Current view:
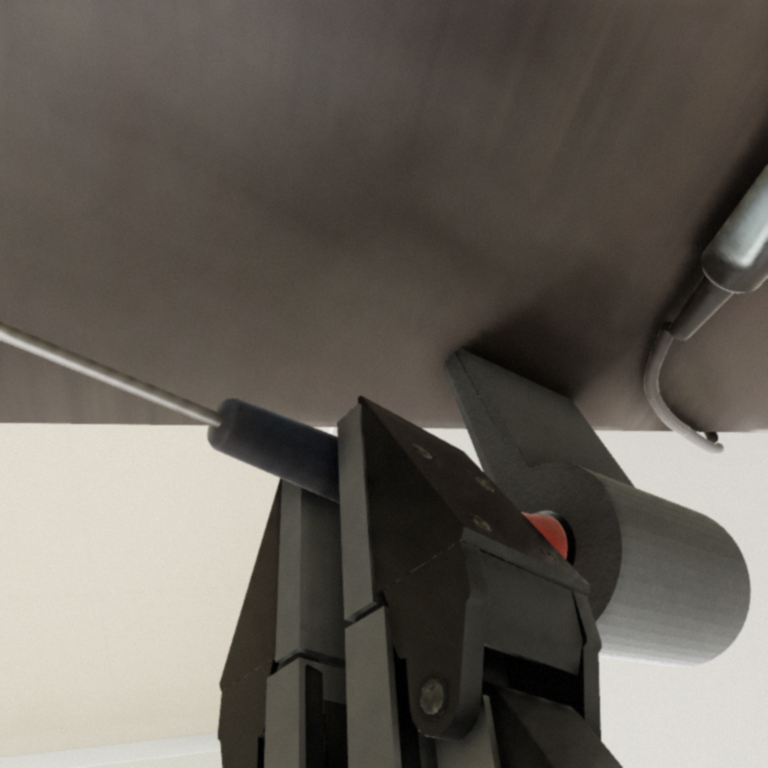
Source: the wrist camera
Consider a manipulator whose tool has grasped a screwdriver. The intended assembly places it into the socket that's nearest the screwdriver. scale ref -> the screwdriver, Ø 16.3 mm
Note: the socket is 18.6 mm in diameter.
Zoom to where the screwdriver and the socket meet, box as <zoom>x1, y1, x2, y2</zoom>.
<zoom>450, 460, 650, 660</zoom>
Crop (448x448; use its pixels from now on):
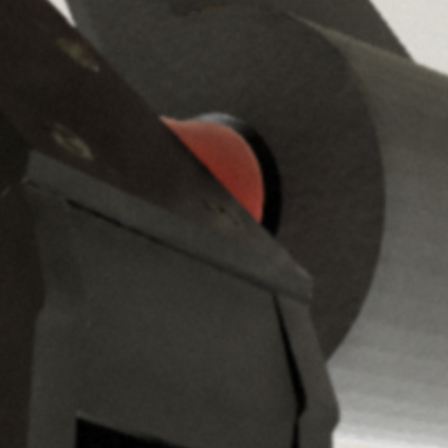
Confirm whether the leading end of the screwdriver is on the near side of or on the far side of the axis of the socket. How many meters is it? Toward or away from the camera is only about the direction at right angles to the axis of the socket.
0.0055 m to the near side
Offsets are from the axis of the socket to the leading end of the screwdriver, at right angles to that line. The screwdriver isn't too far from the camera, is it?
No, it isn't.
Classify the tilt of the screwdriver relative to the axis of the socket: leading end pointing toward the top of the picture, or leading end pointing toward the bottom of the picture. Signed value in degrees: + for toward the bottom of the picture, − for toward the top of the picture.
5
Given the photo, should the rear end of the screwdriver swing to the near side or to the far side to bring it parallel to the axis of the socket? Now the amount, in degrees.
0°
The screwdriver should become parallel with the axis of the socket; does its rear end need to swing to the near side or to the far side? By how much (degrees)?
0°
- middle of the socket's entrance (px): (207, 202)
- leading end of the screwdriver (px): (197, 205)
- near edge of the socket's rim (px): (280, 221)
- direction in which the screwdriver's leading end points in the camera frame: [0.75, 0.39, 0.54]
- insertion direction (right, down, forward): [0.78, 0.30, 0.55]
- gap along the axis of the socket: 0.0078 m
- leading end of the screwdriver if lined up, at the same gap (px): (157, 189)
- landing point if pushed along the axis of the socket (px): (248, 218)
